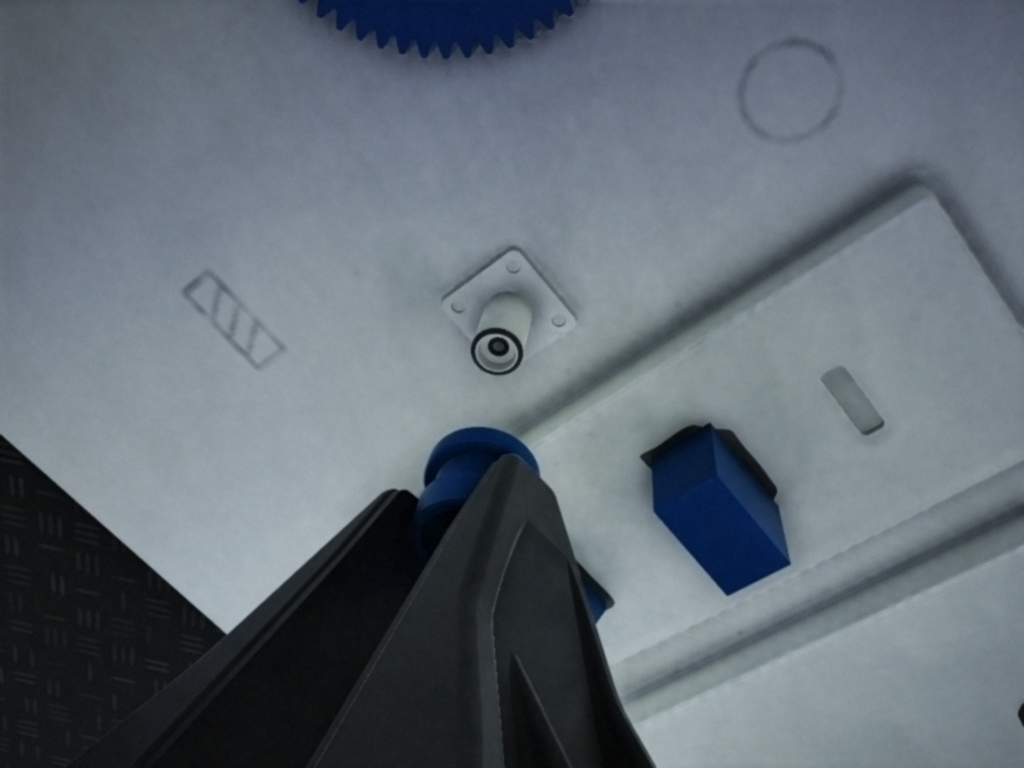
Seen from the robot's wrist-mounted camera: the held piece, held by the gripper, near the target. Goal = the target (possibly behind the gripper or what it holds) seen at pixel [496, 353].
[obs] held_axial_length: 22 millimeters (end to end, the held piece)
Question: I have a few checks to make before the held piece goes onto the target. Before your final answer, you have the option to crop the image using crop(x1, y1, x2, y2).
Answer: crop(290, 250, 590, 550)
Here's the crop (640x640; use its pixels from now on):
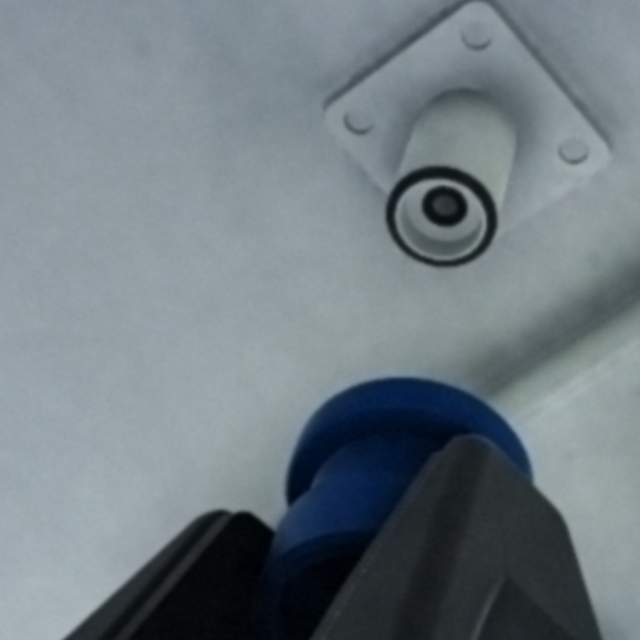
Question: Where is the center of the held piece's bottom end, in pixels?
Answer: (413, 476)
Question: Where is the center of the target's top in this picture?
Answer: (440, 220)
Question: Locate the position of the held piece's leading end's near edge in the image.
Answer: (442, 377)
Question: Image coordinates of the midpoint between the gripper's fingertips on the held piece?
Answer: (370, 513)
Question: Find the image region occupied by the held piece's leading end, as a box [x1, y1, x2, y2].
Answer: [293, 372, 535, 574]
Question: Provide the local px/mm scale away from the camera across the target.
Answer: 11.8
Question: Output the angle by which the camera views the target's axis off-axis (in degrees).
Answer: 28°
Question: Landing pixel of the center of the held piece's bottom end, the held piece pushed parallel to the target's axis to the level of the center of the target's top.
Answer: (482, 212)
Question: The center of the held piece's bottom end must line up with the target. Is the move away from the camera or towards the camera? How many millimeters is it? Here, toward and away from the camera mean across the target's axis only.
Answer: Away, 1.6 mm
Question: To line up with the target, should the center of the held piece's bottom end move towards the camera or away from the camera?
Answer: Away
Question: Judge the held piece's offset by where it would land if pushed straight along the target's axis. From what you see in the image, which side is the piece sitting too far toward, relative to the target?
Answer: The right
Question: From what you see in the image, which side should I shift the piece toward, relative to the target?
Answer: The left
